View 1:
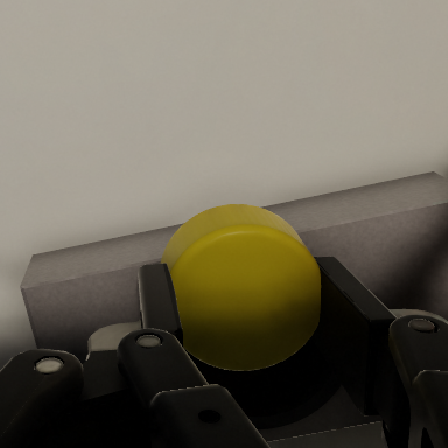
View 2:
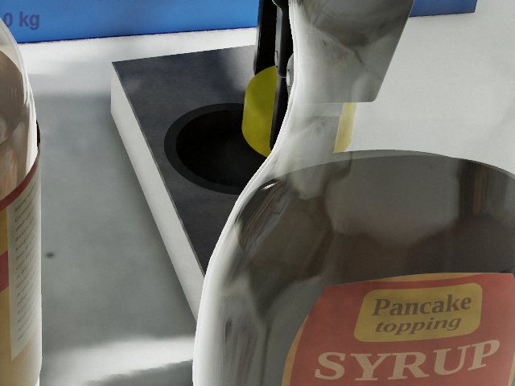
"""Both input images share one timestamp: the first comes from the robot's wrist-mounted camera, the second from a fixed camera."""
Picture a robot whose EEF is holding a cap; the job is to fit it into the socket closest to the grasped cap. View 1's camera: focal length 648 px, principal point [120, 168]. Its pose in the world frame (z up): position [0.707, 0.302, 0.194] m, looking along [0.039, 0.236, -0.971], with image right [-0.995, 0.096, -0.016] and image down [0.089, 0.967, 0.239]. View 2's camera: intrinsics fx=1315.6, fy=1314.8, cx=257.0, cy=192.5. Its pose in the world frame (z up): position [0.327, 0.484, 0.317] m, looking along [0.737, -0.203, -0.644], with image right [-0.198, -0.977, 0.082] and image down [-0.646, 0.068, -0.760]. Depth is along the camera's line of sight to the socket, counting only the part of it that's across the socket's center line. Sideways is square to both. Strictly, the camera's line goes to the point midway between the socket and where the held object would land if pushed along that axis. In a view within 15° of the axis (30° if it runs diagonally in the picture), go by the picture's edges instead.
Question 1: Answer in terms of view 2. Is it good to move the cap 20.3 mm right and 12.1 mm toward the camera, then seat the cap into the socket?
No. That move goes the wrong way. Shift the cap 20.3 mm left and 12.1 mm toward the camera. Then push it straight in.
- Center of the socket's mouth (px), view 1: [260, 347]
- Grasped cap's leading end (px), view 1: [233, 274]
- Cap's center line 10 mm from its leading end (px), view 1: [239, 291]
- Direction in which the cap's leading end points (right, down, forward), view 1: [0.02, -0.27, 0.96]
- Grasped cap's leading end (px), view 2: [297, 130]
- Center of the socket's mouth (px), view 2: [238, 147]
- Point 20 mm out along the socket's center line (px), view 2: [242, 101]
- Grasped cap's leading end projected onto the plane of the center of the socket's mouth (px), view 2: [297, 132]
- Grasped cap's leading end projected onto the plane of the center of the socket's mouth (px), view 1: [233, 272]
